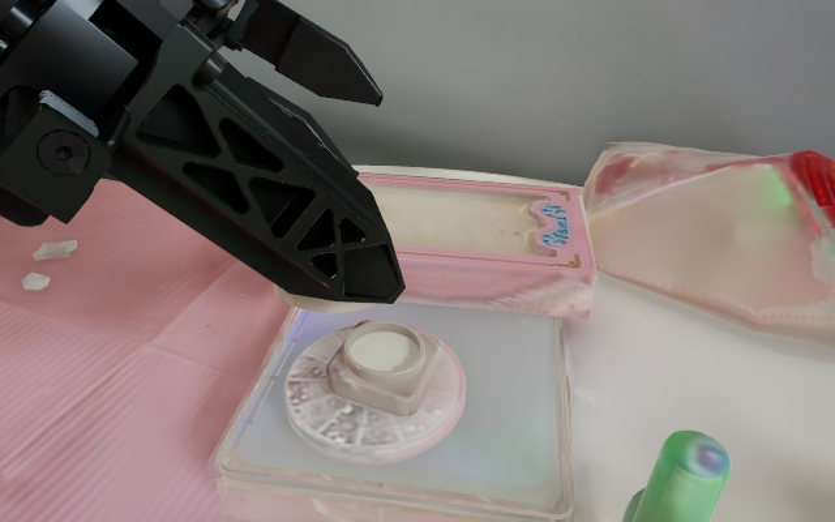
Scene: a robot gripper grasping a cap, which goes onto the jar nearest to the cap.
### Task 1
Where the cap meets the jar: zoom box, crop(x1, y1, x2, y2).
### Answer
crop(180, 190, 480, 490)
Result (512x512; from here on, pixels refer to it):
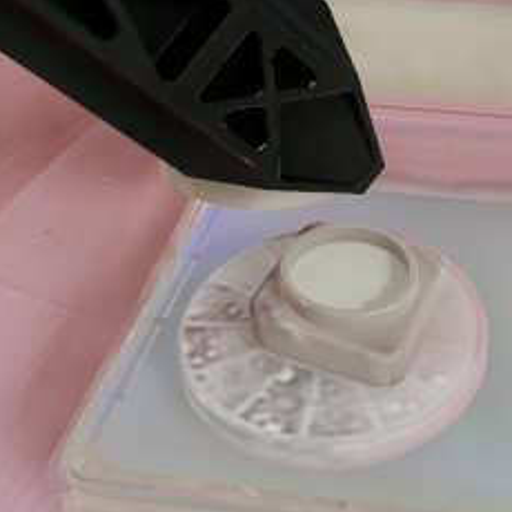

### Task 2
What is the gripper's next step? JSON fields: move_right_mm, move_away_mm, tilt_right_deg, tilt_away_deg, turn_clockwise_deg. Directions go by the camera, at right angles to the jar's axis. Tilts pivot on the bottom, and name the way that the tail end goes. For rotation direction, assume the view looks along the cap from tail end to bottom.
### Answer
{"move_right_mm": 15.0, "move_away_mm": 9.3, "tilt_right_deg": -4, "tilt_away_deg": -11, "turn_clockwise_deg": 0}

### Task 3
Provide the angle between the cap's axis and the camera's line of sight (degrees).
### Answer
65

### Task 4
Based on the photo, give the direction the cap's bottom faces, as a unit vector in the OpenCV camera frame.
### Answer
[-0.07, 0.92, 0.38]

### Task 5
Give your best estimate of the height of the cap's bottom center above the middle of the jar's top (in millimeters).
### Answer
30.5

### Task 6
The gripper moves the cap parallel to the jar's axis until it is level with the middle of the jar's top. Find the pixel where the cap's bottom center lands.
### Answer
(267, 306)
